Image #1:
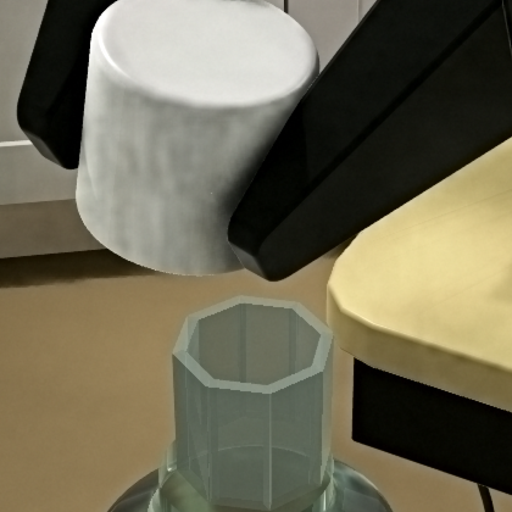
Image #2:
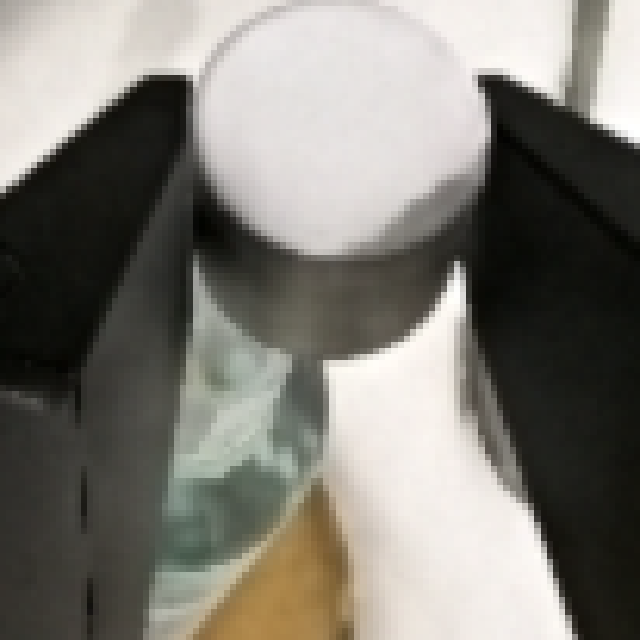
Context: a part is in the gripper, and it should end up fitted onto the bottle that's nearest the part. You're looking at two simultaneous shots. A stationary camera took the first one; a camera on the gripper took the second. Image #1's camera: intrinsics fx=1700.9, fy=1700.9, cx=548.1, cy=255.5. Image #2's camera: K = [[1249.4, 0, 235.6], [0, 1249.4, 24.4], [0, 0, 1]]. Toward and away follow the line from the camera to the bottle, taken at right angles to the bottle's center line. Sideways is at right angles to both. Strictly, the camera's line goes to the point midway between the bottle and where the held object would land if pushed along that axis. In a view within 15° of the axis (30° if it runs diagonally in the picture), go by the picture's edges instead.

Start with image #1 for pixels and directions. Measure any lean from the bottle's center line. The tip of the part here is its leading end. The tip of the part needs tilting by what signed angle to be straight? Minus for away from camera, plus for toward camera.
+6°
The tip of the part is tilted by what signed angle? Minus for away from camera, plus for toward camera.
-6°
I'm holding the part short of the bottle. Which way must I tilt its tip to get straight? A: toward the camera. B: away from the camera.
A
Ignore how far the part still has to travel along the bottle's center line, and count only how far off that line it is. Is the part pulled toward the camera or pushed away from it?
pushed
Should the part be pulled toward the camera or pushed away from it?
pulled
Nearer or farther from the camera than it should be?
farther
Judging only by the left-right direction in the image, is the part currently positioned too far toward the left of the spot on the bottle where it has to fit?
Yes
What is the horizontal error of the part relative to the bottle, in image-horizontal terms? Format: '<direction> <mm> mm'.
left 7 mm
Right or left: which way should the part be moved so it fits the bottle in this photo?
right
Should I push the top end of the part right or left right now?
Left
